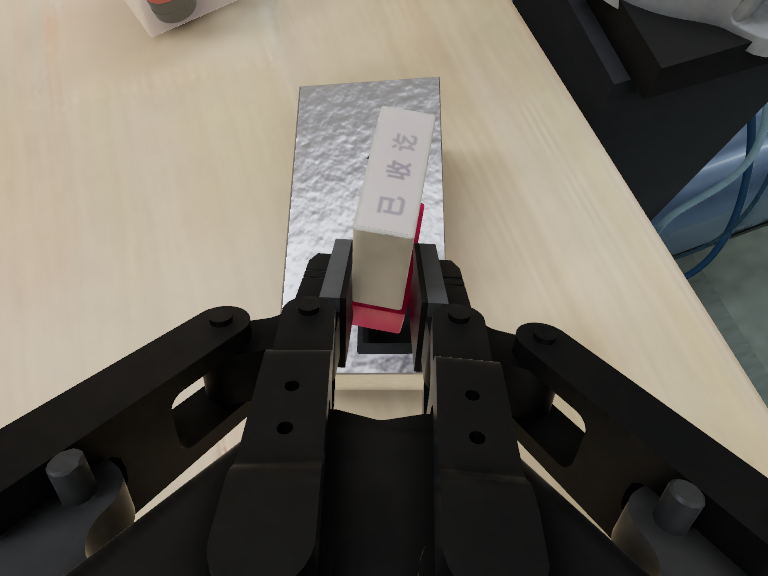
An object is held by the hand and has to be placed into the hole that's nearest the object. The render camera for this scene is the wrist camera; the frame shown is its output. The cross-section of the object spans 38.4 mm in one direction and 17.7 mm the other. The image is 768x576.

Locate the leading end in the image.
(384, 277)

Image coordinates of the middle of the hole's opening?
(388, 292)

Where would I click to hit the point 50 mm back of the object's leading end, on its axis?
(392, 203)

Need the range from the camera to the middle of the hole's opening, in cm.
17.8 cm

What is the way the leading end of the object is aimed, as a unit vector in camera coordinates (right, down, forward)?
[-0.04, 0.35, 0.94]

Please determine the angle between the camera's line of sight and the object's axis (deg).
22°

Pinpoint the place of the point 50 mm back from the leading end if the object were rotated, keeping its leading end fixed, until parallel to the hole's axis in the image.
(363, 210)

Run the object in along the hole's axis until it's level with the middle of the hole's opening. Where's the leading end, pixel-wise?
(389, 292)

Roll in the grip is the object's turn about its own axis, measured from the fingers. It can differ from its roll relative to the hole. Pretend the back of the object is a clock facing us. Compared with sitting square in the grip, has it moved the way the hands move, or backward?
It has moved the way the hands move, 8°.

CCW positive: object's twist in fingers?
-8°

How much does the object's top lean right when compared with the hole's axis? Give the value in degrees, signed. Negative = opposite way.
9

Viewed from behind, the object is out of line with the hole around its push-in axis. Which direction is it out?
Clockwise
